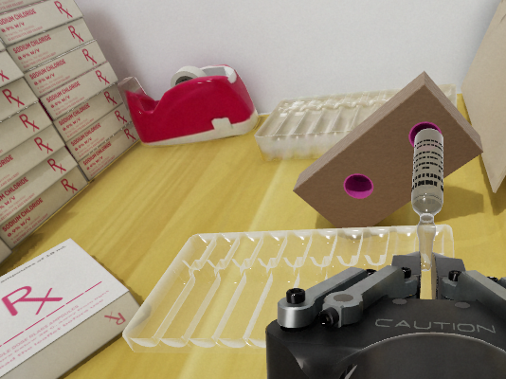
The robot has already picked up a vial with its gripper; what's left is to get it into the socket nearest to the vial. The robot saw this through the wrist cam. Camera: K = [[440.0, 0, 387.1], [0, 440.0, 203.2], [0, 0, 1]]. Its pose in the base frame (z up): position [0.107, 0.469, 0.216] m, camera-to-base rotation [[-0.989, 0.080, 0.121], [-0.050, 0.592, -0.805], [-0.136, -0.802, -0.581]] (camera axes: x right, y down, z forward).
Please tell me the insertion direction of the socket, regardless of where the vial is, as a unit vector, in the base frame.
[-0.02, -1.00, 0.00]
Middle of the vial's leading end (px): [429, 137]
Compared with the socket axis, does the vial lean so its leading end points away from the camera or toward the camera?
Toward
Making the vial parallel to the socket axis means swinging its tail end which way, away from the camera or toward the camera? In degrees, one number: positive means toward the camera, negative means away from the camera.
17
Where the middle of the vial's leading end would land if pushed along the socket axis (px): [428, 134]
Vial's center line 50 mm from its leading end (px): [427, 201]
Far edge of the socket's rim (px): [425, 149]
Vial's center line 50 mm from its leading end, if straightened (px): [429, 182]
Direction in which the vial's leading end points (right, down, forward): [0.08, -0.80, 0.60]
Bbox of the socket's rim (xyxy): [410, 123, 440, 149]
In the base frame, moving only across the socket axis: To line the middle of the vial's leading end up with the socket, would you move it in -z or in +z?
-z
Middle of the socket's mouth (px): [425, 136]
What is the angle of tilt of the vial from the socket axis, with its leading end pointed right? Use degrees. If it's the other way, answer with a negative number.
2
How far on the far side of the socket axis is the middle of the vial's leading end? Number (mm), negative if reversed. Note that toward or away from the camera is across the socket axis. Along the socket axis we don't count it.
-1.8
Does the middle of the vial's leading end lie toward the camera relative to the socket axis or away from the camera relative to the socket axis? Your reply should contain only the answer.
Toward
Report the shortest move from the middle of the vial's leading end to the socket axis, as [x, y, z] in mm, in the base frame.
[2.5, 0.0, -1.6]
